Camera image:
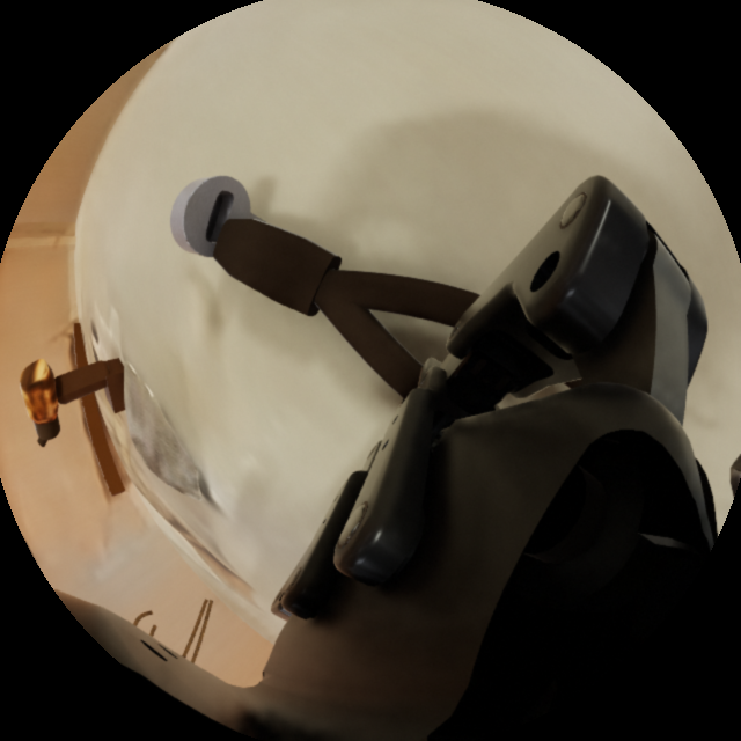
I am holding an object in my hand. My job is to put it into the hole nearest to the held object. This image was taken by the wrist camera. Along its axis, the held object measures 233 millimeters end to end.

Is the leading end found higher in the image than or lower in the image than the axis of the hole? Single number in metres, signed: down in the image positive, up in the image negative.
0.015
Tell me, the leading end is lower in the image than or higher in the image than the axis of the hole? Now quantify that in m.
0.015 m lower
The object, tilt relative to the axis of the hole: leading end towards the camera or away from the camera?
Towards
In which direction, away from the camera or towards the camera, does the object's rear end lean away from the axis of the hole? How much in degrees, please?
4 deg away
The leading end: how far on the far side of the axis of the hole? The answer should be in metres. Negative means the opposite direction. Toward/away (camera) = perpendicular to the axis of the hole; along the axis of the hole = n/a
0.006
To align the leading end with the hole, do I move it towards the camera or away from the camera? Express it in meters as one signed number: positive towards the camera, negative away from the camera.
0.006
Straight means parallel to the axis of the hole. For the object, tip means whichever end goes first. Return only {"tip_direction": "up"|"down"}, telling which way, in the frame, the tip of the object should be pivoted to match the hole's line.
{"tip_direction": "down"}
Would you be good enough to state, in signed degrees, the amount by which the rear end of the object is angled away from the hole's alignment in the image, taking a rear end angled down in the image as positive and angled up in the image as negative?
+7°
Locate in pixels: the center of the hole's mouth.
(219, 216)
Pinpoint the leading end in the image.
(225, 239)
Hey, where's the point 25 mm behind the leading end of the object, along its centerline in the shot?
(250, 249)
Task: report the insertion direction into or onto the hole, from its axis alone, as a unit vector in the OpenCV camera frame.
[-0.89, -0.40, 0.24]
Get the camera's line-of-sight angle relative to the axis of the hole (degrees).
35
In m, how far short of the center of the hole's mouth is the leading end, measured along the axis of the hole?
0.004 m
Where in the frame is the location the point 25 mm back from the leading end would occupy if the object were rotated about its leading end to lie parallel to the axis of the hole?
(249, 244)
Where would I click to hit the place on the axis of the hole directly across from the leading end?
(223, 216)
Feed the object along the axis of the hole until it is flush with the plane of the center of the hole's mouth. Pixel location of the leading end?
(221, 239)
